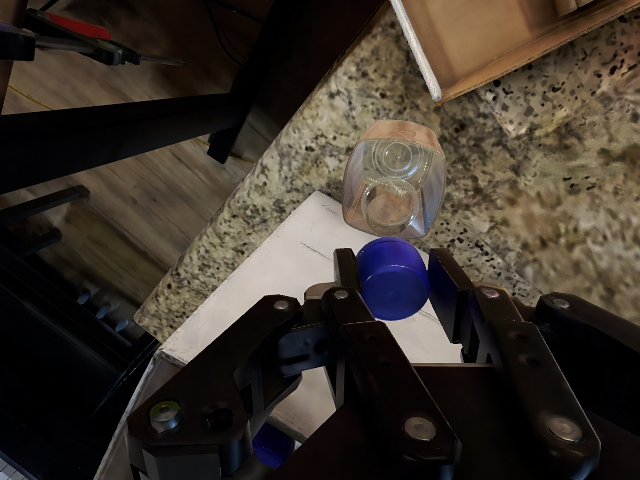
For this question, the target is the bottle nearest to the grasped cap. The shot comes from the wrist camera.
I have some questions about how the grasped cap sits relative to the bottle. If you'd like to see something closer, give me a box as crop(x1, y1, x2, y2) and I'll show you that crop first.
crop(290, 140, 450, 300)
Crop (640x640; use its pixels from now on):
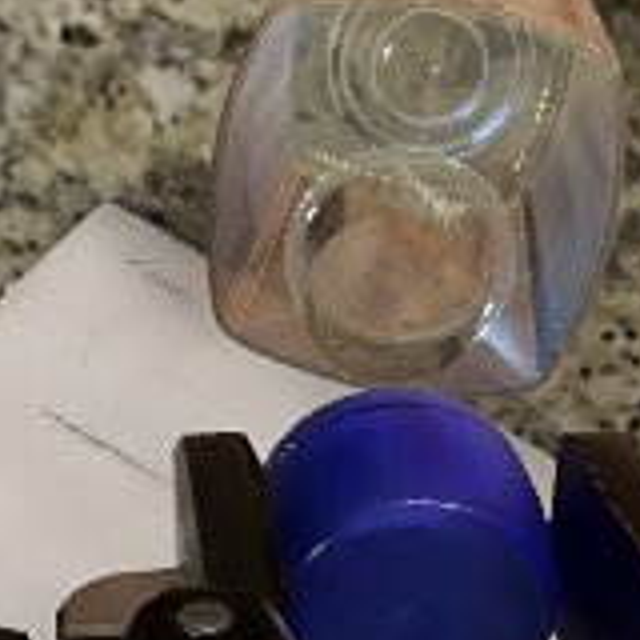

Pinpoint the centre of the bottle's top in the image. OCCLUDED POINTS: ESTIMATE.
(392, 302)

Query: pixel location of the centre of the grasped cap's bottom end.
(386, 499)

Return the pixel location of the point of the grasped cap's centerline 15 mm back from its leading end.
(406, 582)

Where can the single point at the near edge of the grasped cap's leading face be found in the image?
(407, 382)

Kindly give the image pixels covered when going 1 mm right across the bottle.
7.9

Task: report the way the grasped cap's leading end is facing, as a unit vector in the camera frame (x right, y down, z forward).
[0.00, -0.52, 0.86]

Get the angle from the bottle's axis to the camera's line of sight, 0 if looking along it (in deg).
18

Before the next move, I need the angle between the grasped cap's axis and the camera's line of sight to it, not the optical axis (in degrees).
36

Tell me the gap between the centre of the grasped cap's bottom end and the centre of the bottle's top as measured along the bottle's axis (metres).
0.0370

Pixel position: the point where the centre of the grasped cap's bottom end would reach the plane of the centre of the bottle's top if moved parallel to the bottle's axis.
(400, 380)

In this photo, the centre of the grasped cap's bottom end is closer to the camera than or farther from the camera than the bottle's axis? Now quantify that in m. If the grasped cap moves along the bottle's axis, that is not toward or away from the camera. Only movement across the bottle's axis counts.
0.0106 m farther

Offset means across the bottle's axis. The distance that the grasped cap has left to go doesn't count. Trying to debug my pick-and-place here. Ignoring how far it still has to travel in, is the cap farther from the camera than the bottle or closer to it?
Farther

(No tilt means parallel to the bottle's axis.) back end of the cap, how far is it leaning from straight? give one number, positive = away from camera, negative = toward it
+9°

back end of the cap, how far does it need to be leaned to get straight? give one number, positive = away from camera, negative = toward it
-9°

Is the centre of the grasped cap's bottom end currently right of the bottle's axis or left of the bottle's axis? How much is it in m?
0.0025 m right

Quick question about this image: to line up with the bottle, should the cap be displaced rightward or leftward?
It should be displaced leftward.

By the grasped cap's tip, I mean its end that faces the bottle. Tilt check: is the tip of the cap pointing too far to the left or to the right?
left

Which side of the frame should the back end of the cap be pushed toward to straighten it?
Left
